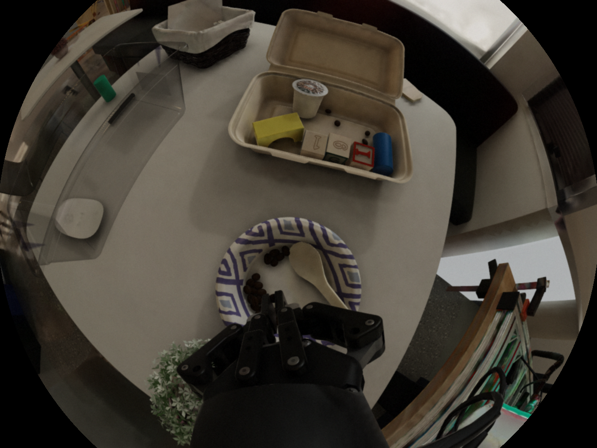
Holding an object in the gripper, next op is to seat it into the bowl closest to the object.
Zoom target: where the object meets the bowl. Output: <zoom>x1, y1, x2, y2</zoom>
<zoom>110, 140, 380, 410</zoom>
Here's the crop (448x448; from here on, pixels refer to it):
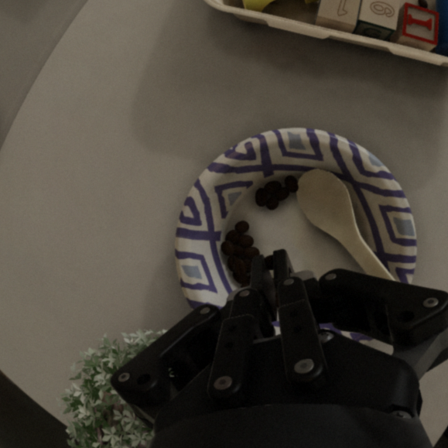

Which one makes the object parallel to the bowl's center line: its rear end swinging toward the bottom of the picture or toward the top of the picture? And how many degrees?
Hard to tell from this view: somewhere between 36° up and 7° up. A closer look or another angle would help.

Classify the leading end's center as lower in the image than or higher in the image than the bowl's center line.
lower

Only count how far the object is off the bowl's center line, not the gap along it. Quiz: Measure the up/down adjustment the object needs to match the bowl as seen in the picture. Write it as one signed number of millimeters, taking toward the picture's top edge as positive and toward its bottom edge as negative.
+4.9 mm
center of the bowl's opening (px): x=300, y=251
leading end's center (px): x=272, y=260
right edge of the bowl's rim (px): x=405, y=247
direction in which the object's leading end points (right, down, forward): [-0.18, -0.05, 0.98]
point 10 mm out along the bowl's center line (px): x=302, y=253

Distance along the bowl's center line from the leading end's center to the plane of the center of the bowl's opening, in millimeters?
Unclear from nearly end-on: probably 1 to 23 mm. A look from the side would help.
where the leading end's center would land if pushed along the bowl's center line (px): x=271, y=259
